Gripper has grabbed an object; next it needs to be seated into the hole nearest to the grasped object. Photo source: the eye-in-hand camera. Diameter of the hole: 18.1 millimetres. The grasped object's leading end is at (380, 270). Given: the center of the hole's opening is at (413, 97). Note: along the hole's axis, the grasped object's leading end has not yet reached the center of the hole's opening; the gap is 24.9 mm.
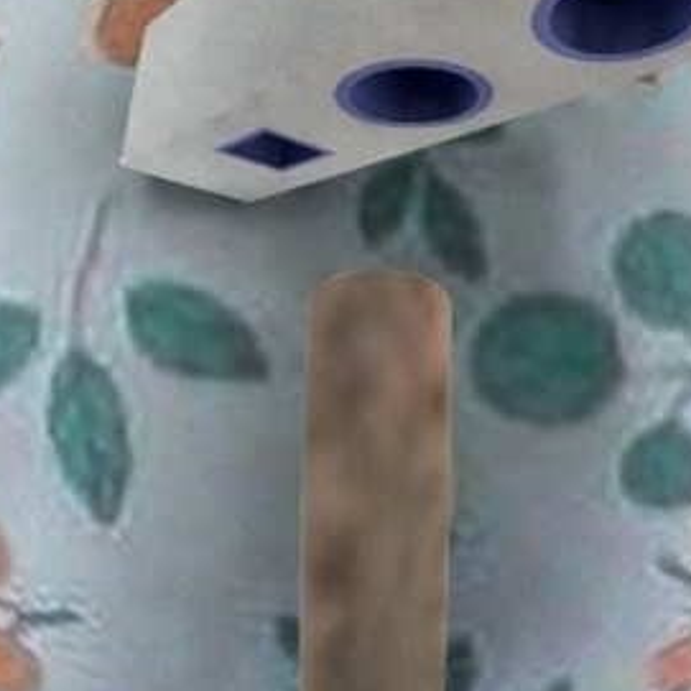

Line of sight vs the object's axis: 80 degrees
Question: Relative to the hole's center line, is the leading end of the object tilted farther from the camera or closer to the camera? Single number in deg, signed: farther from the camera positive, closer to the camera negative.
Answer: 0
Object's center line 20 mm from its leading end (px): (377, 434)
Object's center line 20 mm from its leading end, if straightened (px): (377, 434)
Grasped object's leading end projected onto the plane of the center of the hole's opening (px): (383, 87)
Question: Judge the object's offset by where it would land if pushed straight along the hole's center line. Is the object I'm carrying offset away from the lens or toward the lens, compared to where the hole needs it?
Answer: It's offset toward the lens.
